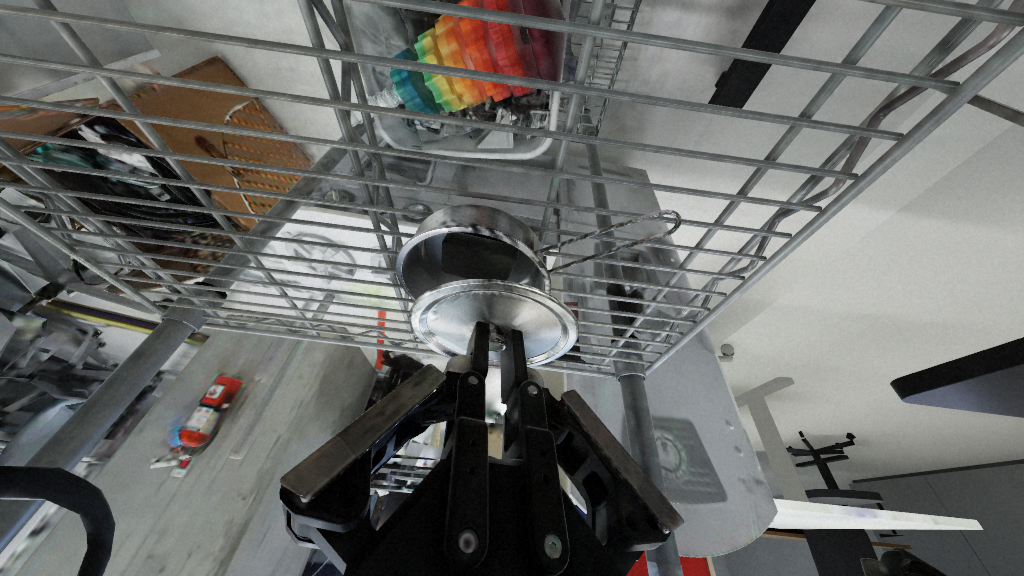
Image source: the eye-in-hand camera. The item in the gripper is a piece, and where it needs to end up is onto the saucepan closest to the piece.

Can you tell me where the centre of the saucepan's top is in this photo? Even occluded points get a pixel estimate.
x=473, y=287
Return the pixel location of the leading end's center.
x=494, y=331
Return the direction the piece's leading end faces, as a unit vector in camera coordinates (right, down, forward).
[0.06, -0.78, 0.62]
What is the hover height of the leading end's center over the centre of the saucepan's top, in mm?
27.0
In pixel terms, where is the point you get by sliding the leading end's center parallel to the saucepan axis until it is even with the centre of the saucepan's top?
x=499, y=295
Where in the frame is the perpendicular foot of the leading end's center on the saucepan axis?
x=466, y=323
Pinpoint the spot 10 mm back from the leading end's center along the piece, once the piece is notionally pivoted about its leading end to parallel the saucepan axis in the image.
x=492, y=345
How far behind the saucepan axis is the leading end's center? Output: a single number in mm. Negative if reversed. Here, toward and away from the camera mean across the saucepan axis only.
4.0
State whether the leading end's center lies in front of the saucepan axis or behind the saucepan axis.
behind
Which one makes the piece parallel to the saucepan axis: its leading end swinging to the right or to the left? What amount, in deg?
1° right
